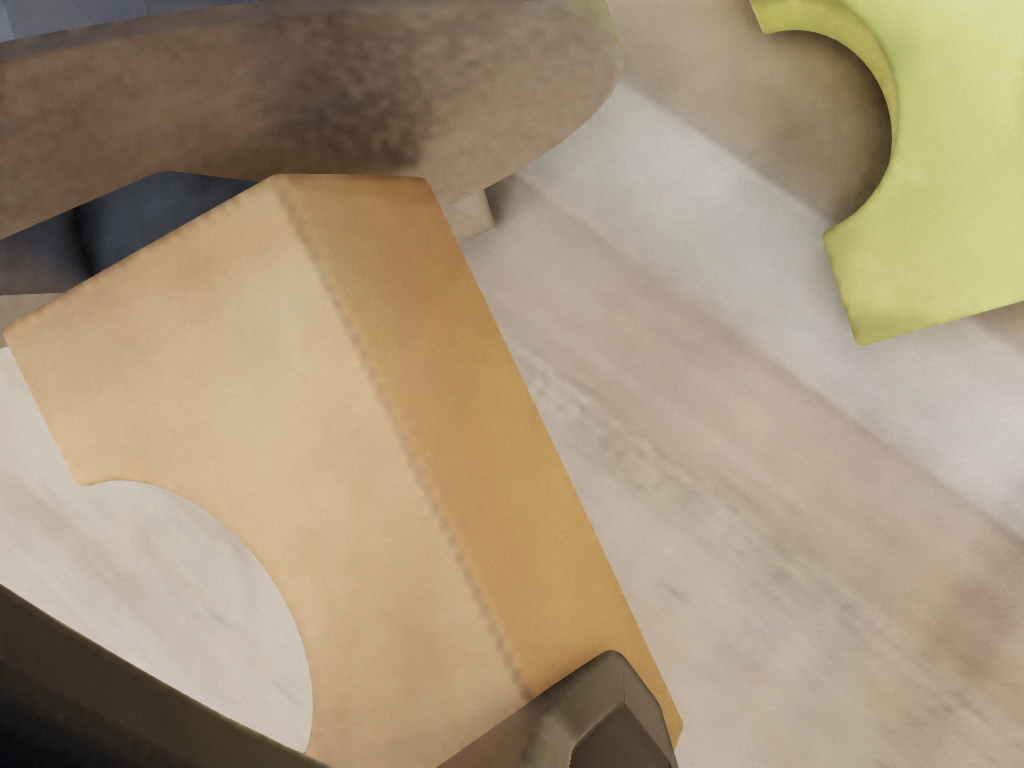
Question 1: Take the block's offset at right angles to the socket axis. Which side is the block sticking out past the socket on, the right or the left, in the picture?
right
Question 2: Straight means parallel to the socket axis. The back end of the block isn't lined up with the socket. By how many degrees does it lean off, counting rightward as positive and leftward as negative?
+7.3°
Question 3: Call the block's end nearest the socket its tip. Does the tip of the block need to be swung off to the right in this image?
Yes.
